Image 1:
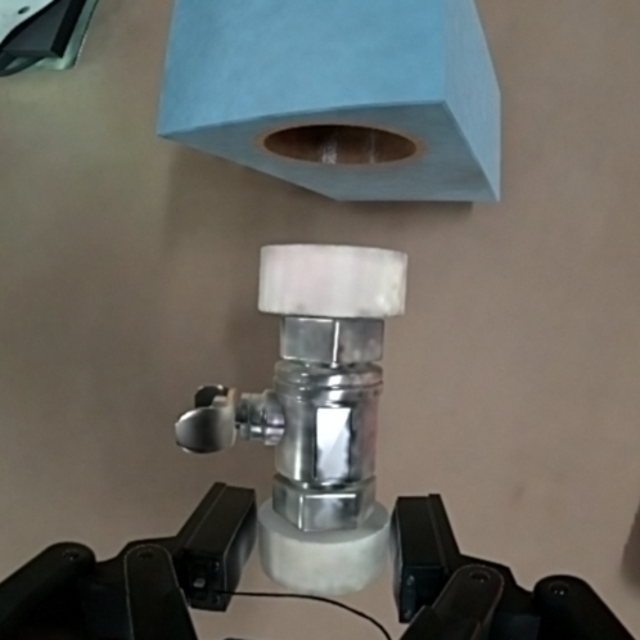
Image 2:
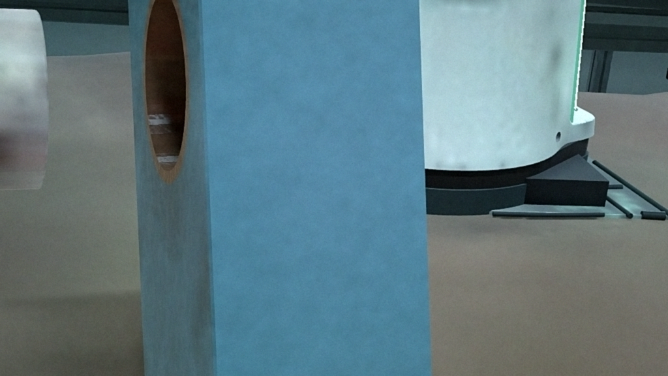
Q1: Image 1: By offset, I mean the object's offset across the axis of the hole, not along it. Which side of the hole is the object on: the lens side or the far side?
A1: the far side
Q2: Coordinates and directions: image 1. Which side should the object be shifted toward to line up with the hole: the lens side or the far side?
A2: the lens side
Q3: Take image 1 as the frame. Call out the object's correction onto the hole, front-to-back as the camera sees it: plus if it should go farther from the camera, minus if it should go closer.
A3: -4 mm
